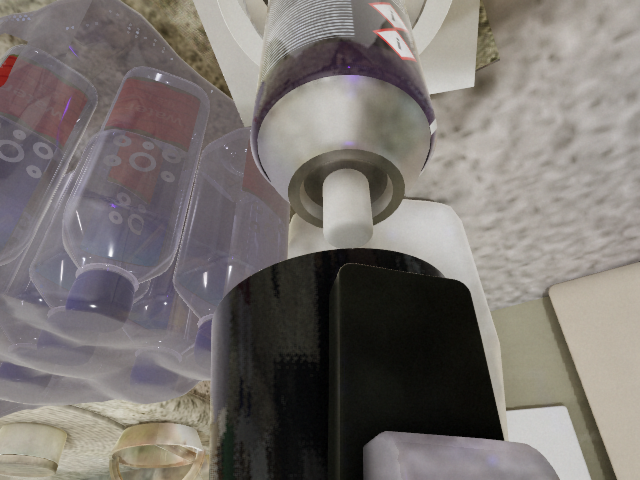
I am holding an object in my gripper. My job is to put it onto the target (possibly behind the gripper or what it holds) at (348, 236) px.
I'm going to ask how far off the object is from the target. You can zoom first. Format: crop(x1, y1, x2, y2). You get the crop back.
crop(140, 80, 510, 450)
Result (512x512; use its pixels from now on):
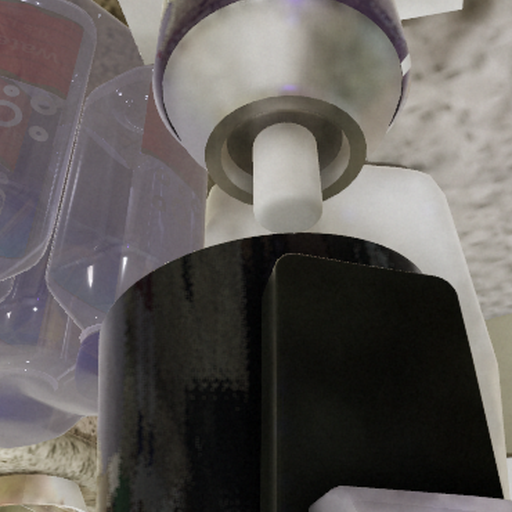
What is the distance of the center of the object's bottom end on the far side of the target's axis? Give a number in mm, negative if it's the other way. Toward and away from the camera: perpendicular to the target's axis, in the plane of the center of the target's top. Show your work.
Leading end at (268, 335), target at (288, 216)
Gap along the axis ≈ 20.2 mm
Pushed straight on, it lands at (265, 233)
Its miss has a component of 15.9 px to the far side
Scale that way ≈ 3.52 px/mm
Offset = 15.9 / 3.52 = 4.5 mm
So: 4.5
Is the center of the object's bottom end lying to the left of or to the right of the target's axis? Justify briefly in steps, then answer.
Leading end at (268, 335), target at (288, 216)
Gap along the axis ≈ 20.2 mm
Pushed straight on, it lands at (265, 233)
Its miss has a component of 24.5 px left
Scale that way ≈ 5.73 px/mm
Offset = 24.5 / 5.73 = 4.3 mm
So: Left
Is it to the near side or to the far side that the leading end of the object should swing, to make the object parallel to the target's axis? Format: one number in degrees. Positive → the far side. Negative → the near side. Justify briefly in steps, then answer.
If it were straight, the object would be seen about 62° from end-on
It's seen about 61° from end-on
Its tail end leans 62 - 61 = 1° to the near side, so its leading end points to the far side
So: -1
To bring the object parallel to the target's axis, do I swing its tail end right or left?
Left
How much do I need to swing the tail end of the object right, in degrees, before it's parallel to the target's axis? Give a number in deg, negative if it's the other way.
-7
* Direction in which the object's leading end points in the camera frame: [-0.12, -0.77, 0.63]
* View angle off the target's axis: 51°
